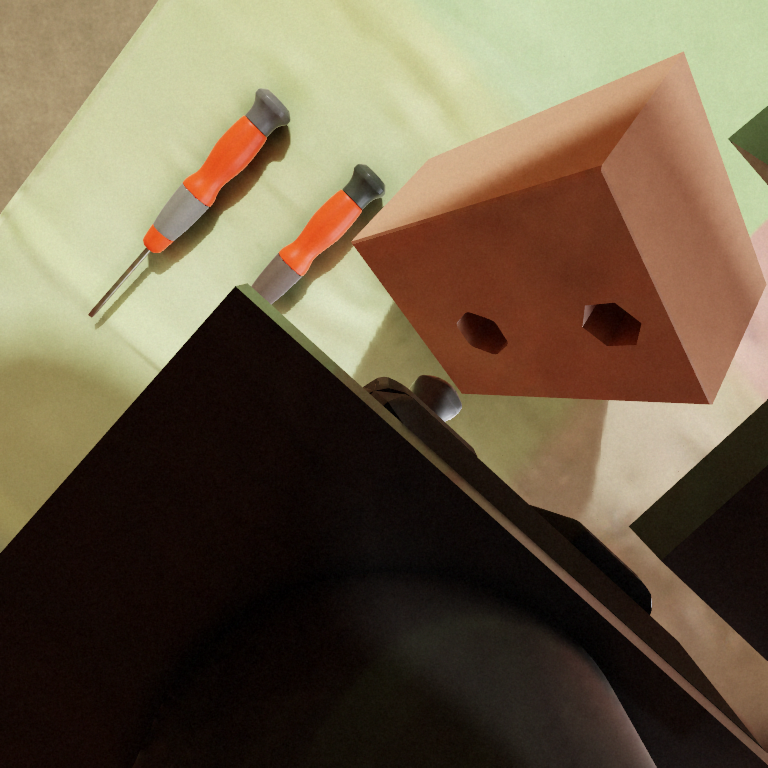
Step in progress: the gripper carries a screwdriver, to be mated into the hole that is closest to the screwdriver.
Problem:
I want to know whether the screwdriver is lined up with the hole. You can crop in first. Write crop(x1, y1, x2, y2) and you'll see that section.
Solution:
crop(400, 250, 560, 410)
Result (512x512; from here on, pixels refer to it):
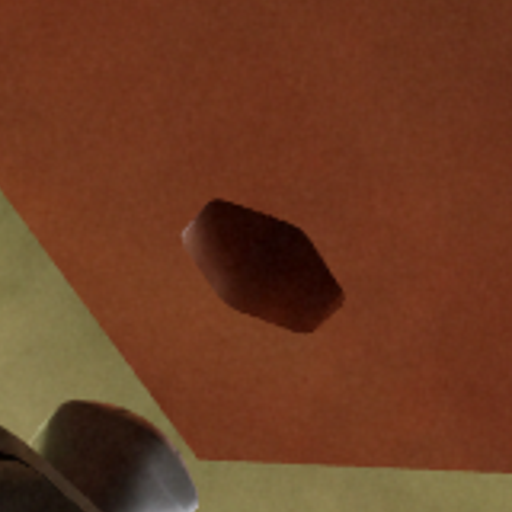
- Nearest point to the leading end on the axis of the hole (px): (119, 465)
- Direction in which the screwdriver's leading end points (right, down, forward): [0.55, -0.72, 0.42]
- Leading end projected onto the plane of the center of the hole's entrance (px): (278, 242)
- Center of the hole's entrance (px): (261, 268)
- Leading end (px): (133, 443)
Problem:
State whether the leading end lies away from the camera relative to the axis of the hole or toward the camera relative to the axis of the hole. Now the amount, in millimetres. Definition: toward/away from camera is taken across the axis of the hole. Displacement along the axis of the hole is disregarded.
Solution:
Toward, 5.5 mm
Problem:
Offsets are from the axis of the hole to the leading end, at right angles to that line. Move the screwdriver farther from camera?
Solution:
Yes
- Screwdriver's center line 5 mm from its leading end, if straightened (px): (105, 482)
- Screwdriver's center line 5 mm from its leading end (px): (106, 482)
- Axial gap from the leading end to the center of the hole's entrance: 28.1 mm
